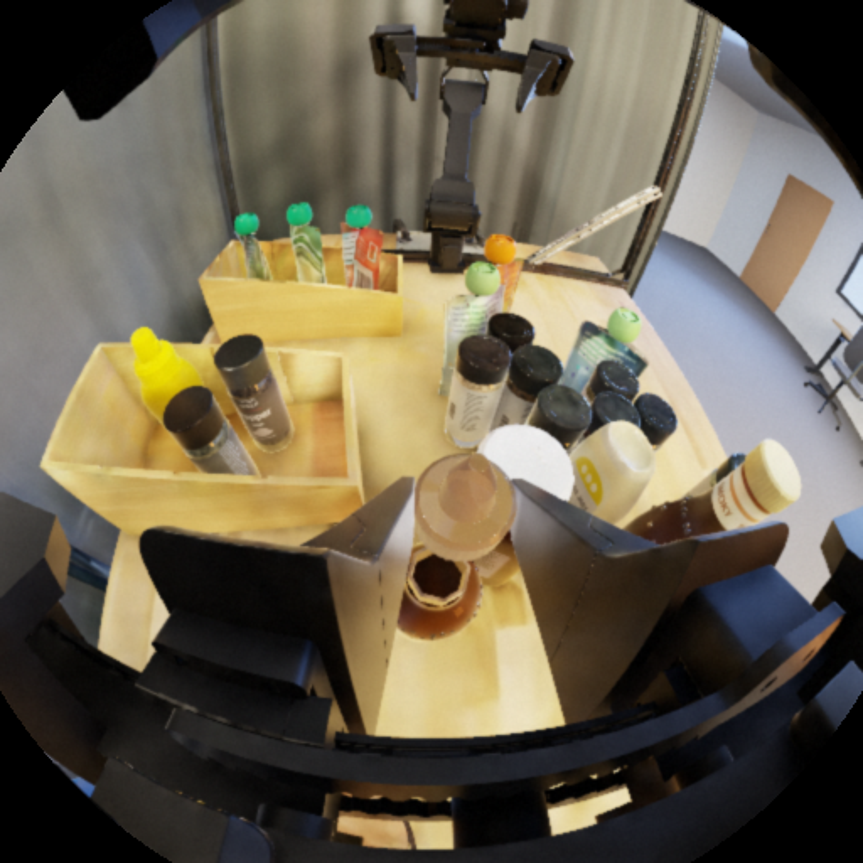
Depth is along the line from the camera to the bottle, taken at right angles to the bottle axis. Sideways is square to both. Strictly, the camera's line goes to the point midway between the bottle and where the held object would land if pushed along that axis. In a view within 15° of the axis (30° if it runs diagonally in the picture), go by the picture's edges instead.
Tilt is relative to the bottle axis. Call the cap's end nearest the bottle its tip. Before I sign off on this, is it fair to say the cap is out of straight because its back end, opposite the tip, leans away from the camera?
No
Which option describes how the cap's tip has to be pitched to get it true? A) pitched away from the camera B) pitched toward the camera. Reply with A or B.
B
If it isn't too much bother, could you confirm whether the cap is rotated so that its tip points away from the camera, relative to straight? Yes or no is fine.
Yes
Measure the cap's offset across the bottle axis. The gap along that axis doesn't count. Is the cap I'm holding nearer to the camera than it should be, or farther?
It's farther than it should be.
